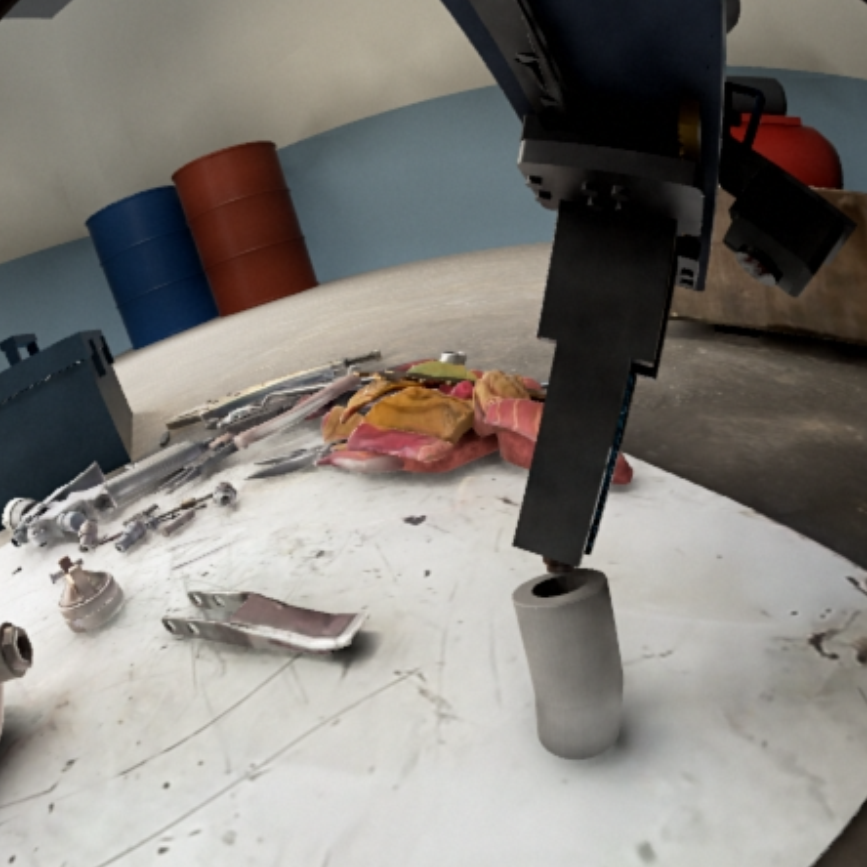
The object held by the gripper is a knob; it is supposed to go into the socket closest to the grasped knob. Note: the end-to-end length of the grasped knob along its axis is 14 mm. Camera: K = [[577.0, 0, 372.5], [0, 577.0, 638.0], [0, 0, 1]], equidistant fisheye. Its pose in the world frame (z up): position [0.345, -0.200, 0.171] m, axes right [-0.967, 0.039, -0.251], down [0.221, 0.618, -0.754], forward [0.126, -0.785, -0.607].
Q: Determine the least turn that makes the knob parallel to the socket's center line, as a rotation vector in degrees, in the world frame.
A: [-6, 11, 4]

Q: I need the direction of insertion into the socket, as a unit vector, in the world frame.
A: [-0.06, 0.31, -0.95]

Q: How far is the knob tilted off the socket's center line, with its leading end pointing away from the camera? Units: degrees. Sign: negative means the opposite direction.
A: -8

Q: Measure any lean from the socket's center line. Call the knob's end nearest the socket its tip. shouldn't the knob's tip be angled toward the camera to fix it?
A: no

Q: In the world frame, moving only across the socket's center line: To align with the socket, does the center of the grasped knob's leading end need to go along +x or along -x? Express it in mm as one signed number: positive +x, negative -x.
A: 2.2

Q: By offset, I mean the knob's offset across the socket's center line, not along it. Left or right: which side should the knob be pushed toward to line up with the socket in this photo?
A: left

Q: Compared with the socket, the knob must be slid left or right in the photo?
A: Left

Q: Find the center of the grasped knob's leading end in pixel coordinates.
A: (560, 571)

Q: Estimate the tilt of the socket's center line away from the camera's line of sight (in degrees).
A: 71

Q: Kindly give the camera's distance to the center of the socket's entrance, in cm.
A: 14.6 cm

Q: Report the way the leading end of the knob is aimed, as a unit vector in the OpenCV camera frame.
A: [0.10, 0.96, 0.25]

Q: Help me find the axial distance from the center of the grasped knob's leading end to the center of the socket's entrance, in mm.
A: 2.0

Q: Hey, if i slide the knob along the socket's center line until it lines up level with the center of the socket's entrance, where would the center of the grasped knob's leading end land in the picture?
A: (562, 578)
